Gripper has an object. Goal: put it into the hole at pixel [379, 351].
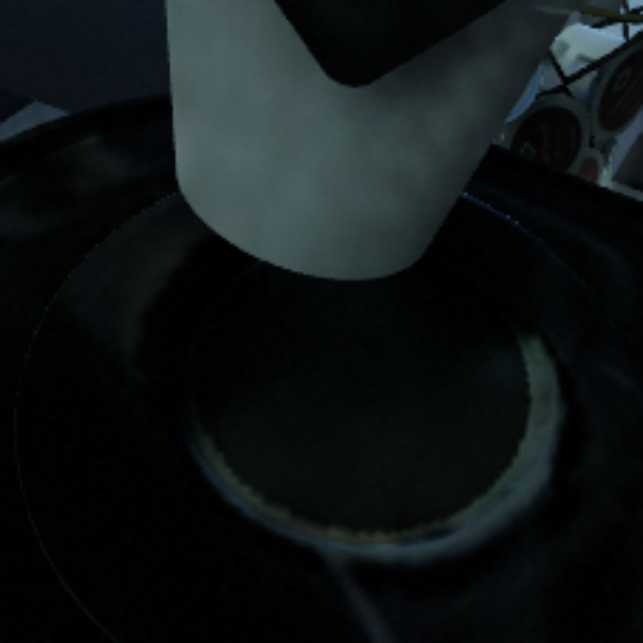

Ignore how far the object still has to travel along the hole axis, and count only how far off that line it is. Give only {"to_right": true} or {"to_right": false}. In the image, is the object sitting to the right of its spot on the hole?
{"to_right": false}

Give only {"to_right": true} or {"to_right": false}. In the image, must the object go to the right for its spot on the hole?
{"to_right": true}

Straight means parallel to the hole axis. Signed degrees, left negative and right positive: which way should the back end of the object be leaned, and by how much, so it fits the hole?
-8°

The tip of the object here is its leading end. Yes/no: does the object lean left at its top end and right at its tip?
no

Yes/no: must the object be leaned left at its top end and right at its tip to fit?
yes

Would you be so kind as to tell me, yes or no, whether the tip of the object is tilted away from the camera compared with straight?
No

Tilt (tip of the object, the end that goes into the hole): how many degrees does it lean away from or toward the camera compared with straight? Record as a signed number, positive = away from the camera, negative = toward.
-7°

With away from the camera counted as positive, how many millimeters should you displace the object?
-21.0 mm

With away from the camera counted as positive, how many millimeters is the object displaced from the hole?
21.0 mm
